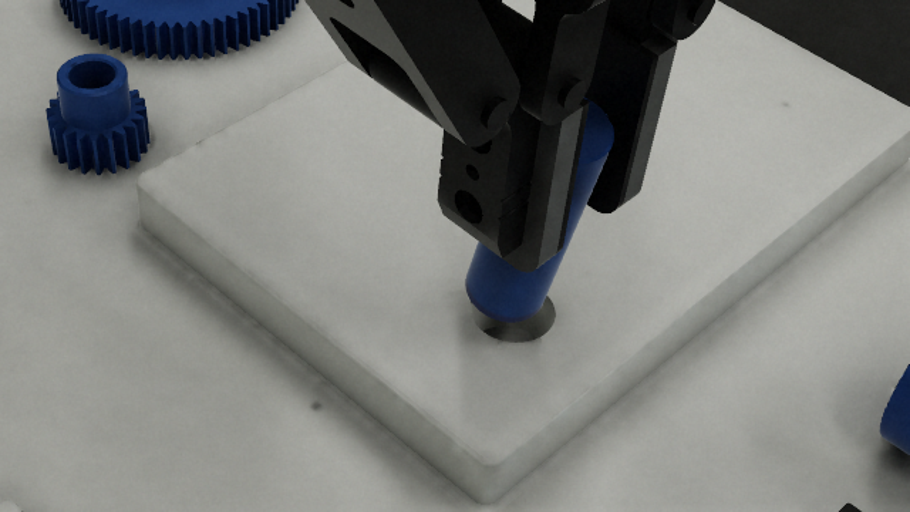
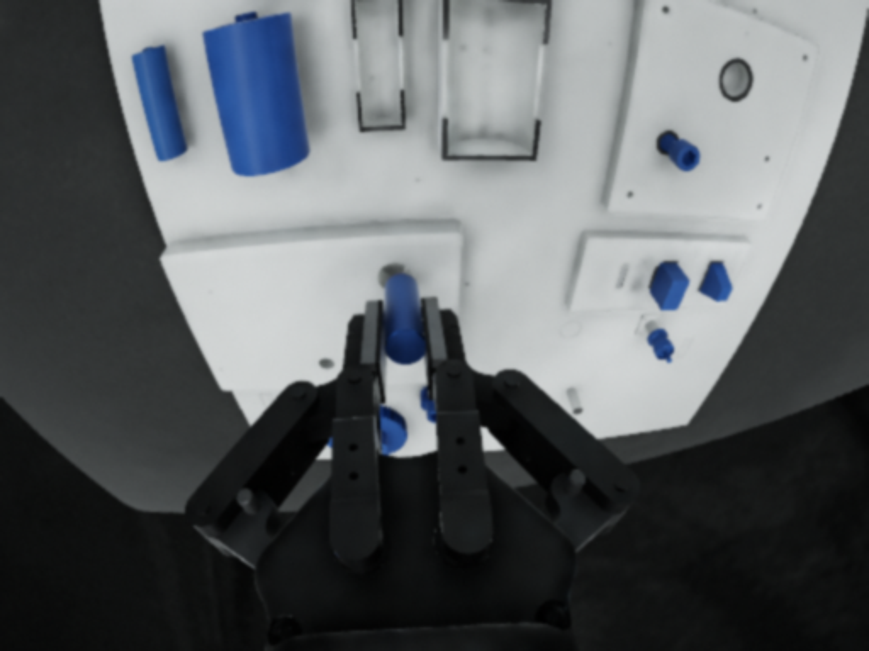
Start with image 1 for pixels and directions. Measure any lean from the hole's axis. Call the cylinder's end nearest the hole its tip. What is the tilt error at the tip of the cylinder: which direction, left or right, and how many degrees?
Left, 9°

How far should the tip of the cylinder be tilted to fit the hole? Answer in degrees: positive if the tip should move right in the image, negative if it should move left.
+9°

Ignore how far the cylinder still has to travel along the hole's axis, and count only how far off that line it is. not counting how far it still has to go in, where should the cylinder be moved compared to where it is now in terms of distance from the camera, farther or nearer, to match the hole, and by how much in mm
farther, 2.1 mm

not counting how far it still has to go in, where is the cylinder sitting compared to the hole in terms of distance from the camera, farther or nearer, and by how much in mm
nearer, 2.1 mm

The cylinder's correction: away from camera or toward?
Away from the camera.

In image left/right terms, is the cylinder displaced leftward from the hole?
Yes

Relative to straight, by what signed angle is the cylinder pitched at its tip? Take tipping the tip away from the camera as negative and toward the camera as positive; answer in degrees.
-8°

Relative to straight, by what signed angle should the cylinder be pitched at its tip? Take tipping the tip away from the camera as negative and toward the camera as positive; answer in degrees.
+8°
